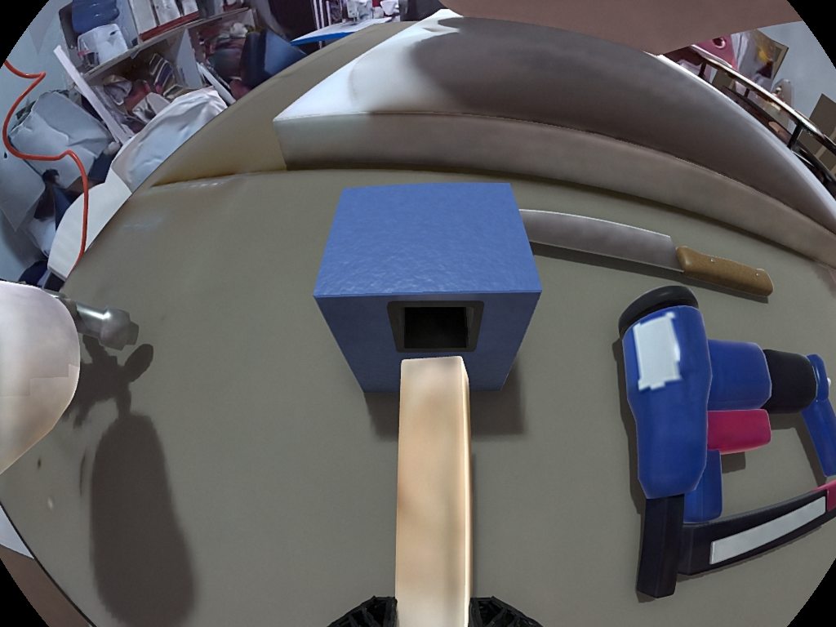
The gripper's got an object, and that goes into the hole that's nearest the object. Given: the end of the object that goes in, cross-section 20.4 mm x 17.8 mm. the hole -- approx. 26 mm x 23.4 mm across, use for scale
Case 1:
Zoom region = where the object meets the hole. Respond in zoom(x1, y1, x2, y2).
zoom(240, 257, 610, 627)
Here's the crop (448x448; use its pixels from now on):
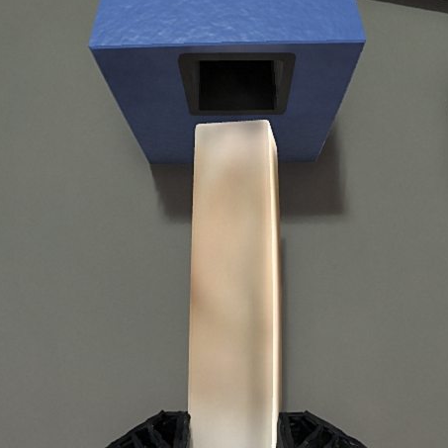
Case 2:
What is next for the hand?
Swing the object's back end 5.1° to the near side, pivoting on its leading end. Roll it 10.1° clockwise, as seen from its back end. Then slide it straight in.
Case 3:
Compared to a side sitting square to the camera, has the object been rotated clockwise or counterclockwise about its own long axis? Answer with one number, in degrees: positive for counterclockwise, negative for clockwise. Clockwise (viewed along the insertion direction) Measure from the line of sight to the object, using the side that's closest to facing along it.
+10.2
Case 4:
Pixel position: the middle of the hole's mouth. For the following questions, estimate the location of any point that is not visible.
(237, 87)
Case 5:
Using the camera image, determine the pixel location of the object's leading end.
(238, 134)
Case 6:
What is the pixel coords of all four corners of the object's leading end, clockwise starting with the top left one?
(194, 122), (268, 116), (276, 143), (213, 148)
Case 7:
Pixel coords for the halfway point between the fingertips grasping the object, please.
(234, 438)
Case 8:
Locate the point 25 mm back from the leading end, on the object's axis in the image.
(238, 233)
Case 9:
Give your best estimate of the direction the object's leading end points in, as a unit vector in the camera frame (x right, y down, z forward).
[0.02, -0.87, 0.49]
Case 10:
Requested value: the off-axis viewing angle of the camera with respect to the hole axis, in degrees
58.2
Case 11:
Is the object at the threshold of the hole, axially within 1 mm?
no
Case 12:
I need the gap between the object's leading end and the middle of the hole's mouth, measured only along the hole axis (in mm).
14.3
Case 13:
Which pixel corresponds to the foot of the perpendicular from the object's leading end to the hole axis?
(238, 135)
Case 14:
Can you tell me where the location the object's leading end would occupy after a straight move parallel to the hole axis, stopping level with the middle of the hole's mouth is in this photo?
(237, 86)
